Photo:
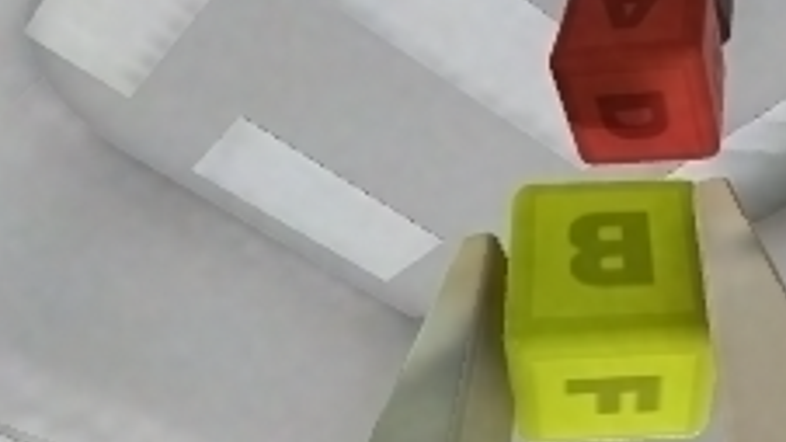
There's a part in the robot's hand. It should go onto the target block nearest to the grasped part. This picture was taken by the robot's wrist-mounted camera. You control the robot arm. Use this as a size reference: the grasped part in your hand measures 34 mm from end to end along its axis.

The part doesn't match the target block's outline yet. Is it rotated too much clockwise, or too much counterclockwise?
It's rotated too much clockwise.
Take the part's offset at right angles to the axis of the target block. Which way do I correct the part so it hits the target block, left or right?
right
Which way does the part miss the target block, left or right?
left
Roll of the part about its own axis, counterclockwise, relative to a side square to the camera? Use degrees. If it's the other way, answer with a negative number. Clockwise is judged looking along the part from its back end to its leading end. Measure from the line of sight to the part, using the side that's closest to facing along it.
-2
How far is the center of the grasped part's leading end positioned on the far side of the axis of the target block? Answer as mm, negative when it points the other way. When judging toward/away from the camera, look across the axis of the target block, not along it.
+1
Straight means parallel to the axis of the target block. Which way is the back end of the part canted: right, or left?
It's canted right.
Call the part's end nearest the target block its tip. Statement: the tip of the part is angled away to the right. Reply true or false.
false
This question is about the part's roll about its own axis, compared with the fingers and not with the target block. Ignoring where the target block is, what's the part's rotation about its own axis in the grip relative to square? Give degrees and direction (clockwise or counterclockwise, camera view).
17° clockwise
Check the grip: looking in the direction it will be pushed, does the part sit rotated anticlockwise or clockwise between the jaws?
It sits rotated clockwise between the jaws.
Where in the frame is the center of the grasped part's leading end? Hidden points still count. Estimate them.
(606, 233)
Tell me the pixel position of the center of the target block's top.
(635, 116)
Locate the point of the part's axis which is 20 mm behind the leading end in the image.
(611, 322)
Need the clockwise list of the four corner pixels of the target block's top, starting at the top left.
(548, 66), (695, 54), (717, 162), (583, 169)
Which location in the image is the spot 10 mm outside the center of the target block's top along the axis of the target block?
(630, 147)
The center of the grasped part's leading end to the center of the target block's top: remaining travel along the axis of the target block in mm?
33 mm
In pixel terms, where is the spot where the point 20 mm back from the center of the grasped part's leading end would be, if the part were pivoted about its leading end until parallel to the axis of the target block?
(590, 322)
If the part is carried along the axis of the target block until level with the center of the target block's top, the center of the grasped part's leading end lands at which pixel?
(628, 116)
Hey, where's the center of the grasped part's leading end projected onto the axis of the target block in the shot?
(615, 232)
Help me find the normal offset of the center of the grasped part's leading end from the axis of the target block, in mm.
2
